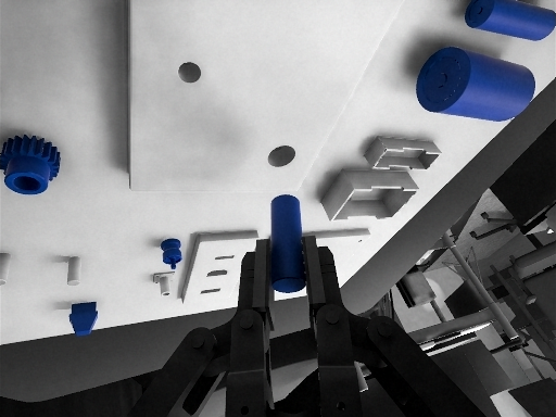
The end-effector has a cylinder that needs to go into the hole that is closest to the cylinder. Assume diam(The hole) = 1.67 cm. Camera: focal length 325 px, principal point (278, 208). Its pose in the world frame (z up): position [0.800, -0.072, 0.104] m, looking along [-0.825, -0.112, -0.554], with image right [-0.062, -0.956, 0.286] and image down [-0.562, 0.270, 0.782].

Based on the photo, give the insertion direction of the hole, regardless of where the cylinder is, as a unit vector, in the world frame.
[0.00, 0.00, -1.00]
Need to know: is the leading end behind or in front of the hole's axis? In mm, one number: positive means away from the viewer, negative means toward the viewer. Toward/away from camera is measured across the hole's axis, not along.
+5
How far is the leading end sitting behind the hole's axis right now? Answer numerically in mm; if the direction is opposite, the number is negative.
+5
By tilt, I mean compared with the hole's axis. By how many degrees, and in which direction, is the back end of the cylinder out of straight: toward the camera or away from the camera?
8°, toward the camera
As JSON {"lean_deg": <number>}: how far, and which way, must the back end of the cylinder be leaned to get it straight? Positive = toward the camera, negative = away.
{"lean_deg": -8}
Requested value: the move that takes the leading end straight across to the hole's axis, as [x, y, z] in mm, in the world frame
[6.5, -6.9, 0.0]
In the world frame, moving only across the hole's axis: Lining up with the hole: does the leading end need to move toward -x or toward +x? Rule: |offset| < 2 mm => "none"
+x
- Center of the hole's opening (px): (281, 156)
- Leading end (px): (285, 203)
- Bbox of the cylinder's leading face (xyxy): [270, 193, 299, 212]
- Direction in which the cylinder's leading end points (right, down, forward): [-0.02, -0.78, 0.63]
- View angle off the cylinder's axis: 50°
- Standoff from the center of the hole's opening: 28 mm
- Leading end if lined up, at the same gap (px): (296, 193)
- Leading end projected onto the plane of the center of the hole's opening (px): (271, 167)
